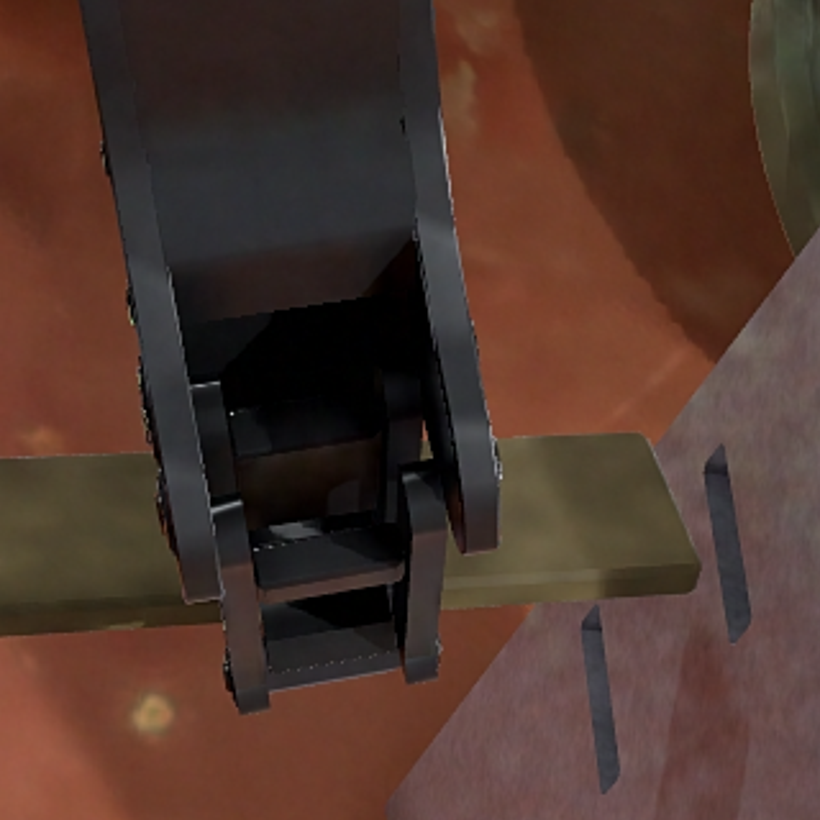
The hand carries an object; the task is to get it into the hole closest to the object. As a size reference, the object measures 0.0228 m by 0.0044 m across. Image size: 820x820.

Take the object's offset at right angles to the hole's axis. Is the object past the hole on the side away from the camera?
No
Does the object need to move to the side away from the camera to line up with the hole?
Yes
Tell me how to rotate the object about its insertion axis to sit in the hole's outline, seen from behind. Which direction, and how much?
Clockwise, 15 degrees
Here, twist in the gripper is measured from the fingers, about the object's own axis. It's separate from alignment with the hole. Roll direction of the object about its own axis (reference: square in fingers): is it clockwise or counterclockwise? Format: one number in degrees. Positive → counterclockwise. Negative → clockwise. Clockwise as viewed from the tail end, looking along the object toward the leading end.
15
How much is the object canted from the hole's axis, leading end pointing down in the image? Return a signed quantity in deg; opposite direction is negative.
-11
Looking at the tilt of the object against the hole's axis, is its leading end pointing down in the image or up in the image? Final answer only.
up
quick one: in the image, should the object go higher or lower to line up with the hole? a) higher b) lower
b
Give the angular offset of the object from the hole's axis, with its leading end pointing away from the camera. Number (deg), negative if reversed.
-4
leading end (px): (672, 511)
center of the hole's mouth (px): (726, 542)
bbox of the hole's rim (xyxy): [702, 439, 752, 648]
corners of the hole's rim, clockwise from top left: (723, 439), (752, 622), (730, 648), (702, 467)
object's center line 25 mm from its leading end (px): (449, 522)
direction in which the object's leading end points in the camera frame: [0.93, -0.05, 0.37]
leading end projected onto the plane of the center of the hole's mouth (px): (743, 521)
